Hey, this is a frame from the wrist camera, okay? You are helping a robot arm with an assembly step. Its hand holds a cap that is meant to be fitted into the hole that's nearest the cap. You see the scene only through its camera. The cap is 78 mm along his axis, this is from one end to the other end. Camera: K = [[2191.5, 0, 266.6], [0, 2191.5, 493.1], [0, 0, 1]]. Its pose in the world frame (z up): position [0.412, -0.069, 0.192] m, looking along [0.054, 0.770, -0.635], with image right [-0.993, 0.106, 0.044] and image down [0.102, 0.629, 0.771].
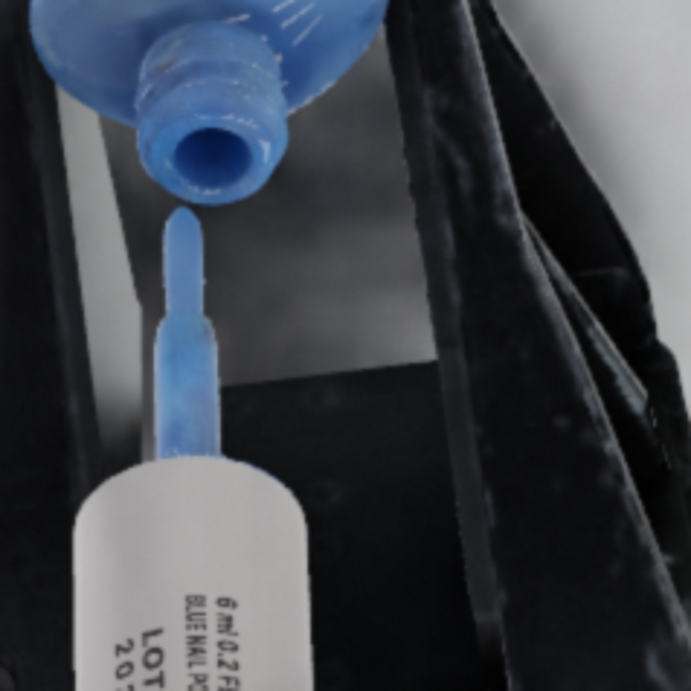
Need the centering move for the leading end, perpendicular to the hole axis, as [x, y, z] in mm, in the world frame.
[-2.8, -1.7, 0.0]
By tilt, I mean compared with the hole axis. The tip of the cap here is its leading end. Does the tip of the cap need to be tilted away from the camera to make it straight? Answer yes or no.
no
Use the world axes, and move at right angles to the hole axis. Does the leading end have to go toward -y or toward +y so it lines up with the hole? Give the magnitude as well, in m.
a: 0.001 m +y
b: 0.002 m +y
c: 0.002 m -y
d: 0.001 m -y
c
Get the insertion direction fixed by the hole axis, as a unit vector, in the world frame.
[0.00, 0.00, -1.00]
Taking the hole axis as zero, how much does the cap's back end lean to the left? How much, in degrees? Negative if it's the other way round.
0
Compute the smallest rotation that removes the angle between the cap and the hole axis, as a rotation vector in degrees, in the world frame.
[-2, 0, 0]
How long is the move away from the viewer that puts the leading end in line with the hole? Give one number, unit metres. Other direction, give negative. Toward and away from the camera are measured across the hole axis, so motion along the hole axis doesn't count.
-0.002
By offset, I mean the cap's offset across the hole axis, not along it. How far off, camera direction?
2 mm too far from the camera.
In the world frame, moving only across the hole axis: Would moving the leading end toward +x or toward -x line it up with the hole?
-x
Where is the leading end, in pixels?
(182, 213)
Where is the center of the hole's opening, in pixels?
(212, 158)
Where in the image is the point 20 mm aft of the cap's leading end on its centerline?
(186, 389)
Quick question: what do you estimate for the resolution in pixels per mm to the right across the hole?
12.1
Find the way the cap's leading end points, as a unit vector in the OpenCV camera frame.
[-0.04, -0.75, 0.66]
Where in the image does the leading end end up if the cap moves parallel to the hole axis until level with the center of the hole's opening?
(181, 177)
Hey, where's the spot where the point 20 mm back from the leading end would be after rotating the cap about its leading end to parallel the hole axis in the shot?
(187, 394)
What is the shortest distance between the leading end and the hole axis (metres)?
0.003
